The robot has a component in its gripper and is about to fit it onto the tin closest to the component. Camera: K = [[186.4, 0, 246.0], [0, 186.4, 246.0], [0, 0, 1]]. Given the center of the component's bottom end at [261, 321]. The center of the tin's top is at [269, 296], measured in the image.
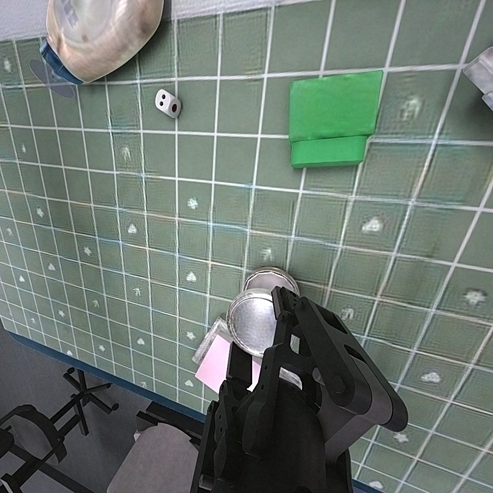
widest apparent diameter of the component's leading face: 72 px
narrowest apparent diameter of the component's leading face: 60 px
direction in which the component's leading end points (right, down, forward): [0.29, -0.18, 0.94]
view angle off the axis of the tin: 31 deg
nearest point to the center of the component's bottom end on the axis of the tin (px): [262, 317]
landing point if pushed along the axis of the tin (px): [268, 299]
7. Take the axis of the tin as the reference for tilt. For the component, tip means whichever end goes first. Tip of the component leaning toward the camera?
No
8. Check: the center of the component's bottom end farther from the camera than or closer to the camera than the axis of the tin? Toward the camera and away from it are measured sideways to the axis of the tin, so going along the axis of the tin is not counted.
farther
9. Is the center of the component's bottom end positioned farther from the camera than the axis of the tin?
yes
